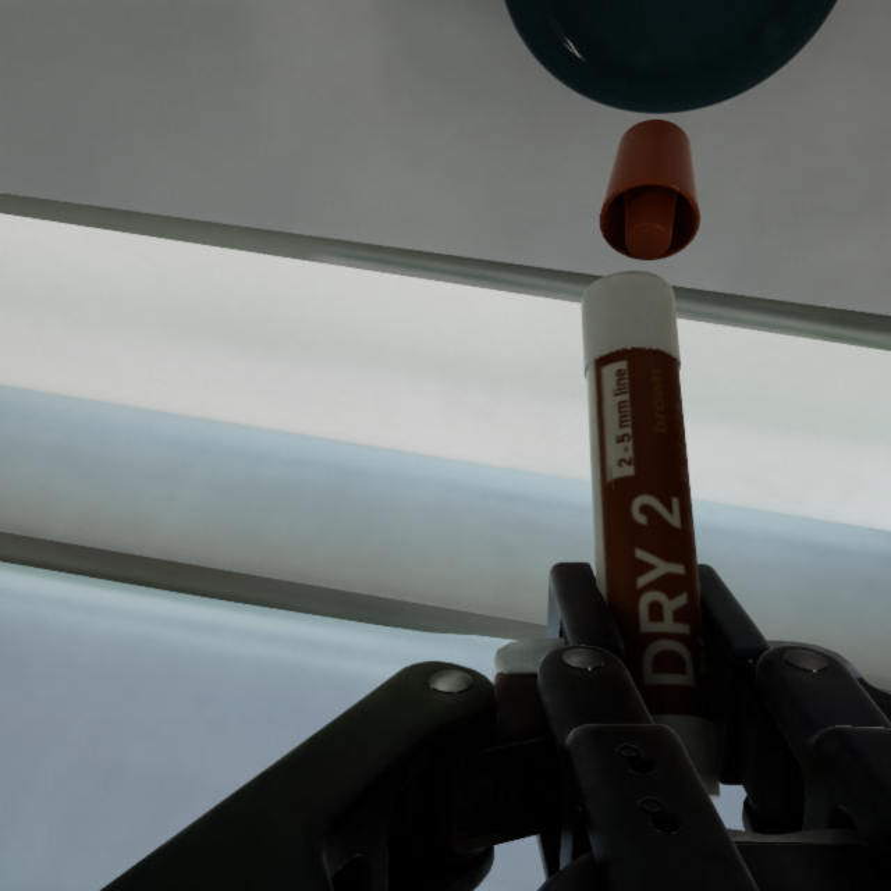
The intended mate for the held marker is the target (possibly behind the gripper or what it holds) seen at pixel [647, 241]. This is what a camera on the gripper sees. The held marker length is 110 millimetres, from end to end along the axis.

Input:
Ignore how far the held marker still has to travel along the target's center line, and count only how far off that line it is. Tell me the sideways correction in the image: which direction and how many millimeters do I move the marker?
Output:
Right, 3 mm
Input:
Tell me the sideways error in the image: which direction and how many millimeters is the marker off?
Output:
Left, 3 mm
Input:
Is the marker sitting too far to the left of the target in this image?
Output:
Yes
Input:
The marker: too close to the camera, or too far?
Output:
Too far
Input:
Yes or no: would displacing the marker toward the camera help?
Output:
Yes
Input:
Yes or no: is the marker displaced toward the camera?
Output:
No
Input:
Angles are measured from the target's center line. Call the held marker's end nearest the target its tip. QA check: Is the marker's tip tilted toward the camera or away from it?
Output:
The tip is tilted 13.1° toward the camera.
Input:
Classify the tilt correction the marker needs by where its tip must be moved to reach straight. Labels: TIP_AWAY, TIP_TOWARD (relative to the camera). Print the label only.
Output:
TIP_AWAY
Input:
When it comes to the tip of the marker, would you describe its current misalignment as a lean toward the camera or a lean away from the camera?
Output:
Toward
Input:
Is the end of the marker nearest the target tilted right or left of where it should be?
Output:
left
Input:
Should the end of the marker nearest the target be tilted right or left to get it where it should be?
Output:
right
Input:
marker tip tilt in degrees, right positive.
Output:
-7.2
